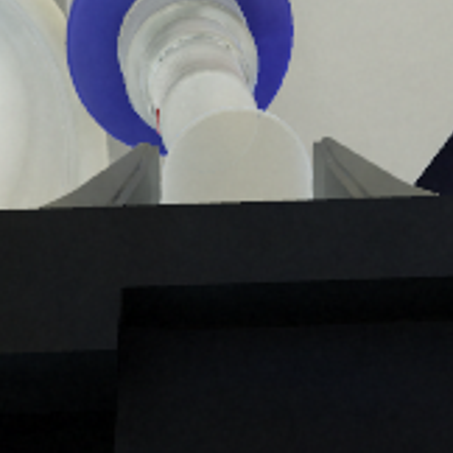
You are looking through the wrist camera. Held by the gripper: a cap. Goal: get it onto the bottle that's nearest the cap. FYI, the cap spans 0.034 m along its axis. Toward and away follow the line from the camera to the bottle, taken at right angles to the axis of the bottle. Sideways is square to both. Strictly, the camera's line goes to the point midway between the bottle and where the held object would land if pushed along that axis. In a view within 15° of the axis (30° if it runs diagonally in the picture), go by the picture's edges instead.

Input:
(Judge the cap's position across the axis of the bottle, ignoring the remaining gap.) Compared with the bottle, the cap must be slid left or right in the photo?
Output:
Left
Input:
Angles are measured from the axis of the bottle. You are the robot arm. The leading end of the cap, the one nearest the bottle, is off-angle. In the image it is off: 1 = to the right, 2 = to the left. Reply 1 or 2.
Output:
1
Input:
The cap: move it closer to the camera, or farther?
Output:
Farther
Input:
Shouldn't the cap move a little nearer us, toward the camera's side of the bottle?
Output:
No
